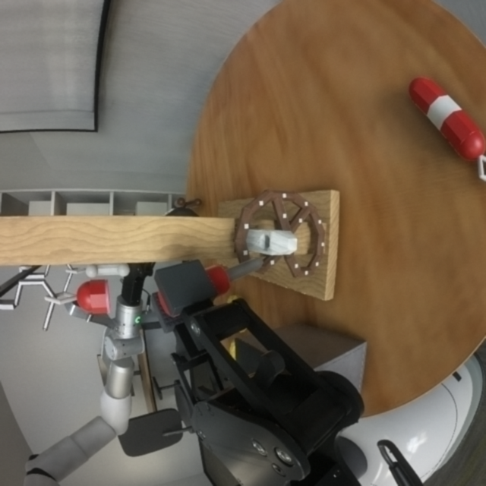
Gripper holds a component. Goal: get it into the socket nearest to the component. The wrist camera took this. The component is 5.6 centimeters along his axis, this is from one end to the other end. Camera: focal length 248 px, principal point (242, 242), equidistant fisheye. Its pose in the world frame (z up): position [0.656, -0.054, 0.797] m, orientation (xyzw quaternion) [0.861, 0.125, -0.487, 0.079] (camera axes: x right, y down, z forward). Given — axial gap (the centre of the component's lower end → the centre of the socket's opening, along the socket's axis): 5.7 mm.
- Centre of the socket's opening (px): (264, 242)
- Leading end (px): (261, 261)
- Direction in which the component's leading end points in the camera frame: [0.74, -0.25, 0.63]
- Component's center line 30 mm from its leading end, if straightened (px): (208, 264)
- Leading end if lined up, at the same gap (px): (256, 242)
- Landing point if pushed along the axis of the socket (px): (270, 260)
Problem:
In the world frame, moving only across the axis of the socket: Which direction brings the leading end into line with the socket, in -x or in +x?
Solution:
-x
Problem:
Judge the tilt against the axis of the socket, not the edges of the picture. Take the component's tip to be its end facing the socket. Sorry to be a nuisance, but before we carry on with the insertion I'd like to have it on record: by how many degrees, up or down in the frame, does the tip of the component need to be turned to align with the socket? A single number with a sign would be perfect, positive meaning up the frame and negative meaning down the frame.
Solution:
-14°
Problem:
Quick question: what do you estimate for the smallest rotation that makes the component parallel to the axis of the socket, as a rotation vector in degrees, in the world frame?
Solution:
[-10, -13, 0]
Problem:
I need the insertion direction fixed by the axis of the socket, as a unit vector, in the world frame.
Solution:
[0.00, 0.00, -1.00]
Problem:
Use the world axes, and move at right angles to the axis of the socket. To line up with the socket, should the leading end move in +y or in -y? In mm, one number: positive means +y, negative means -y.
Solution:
8.2
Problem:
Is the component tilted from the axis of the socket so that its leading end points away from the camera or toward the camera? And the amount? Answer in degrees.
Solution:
Away, 9°
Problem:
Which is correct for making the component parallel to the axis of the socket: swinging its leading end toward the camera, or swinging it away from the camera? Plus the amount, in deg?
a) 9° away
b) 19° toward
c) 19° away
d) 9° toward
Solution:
d
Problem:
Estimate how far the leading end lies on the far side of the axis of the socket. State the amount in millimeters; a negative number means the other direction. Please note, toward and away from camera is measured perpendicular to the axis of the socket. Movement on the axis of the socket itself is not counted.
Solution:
-4.7
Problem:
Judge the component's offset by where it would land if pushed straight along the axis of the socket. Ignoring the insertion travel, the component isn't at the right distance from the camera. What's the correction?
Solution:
Move it farther from the camera.
